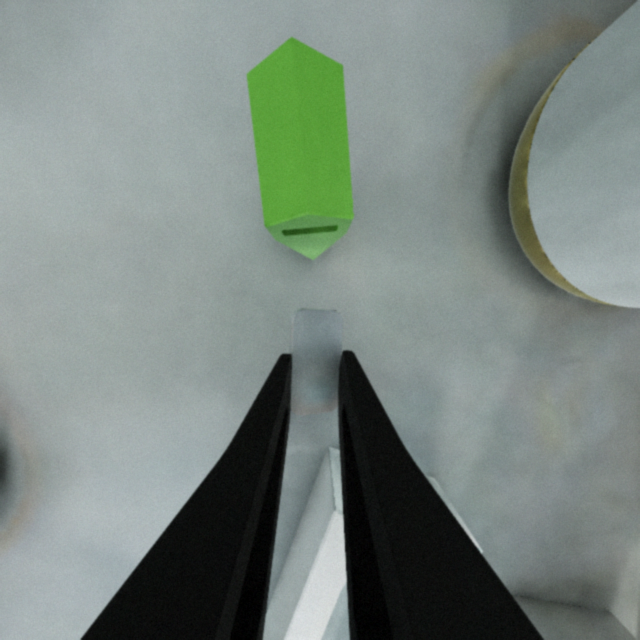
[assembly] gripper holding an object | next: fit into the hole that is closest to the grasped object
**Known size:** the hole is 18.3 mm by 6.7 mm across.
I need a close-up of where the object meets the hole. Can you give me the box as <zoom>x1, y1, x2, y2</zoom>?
<zoom>170, 160, 470, 460</zoom>
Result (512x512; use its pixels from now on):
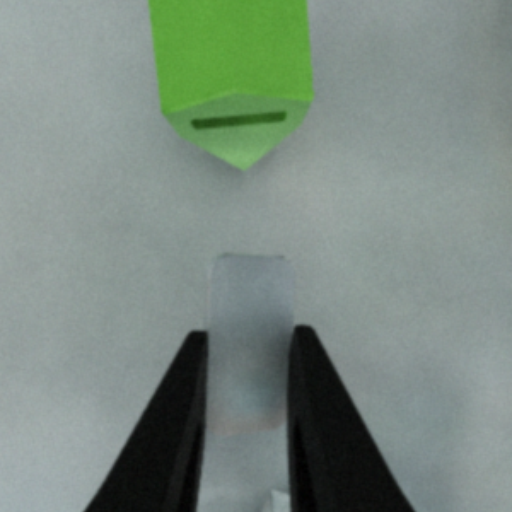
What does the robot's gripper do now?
Tilt the object's rear end 8° right and 3° away from the camera, pivoting on its leading end. Twist it 16° counterclockwise, as seen from its rear end. Then push it straight in.
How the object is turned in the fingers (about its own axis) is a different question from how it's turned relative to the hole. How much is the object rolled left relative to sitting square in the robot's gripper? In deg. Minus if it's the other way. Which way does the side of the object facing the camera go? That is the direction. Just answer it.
-15
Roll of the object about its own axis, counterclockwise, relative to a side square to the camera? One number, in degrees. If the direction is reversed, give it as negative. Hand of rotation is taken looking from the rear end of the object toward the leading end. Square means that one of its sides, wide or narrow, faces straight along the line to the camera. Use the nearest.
-16
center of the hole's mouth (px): x=239, y=120
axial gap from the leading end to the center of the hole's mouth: 26 mm
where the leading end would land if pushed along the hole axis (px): x=238, y=120
